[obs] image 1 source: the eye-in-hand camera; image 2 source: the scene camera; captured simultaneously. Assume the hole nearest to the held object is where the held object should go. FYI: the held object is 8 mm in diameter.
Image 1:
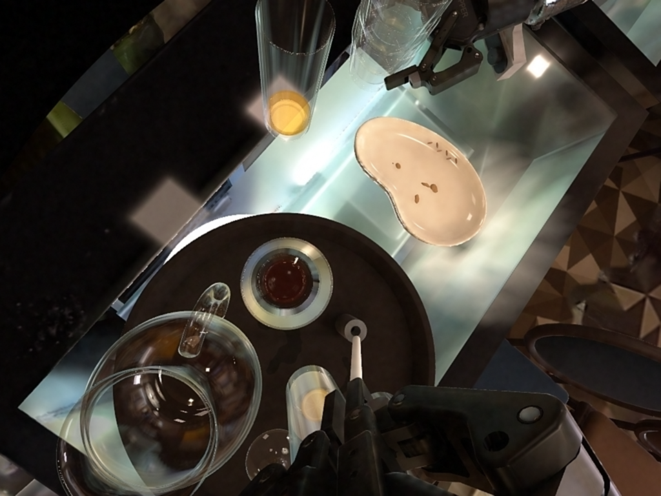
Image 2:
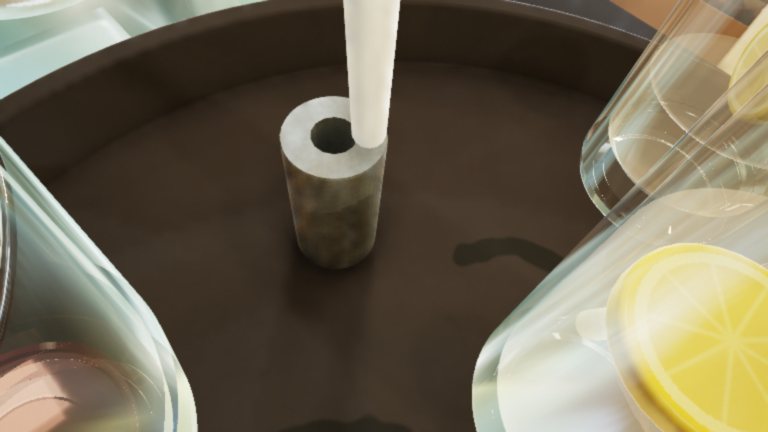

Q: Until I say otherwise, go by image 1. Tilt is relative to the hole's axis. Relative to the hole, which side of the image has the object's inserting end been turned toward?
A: Right
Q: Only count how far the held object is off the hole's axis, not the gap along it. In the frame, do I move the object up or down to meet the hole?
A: up
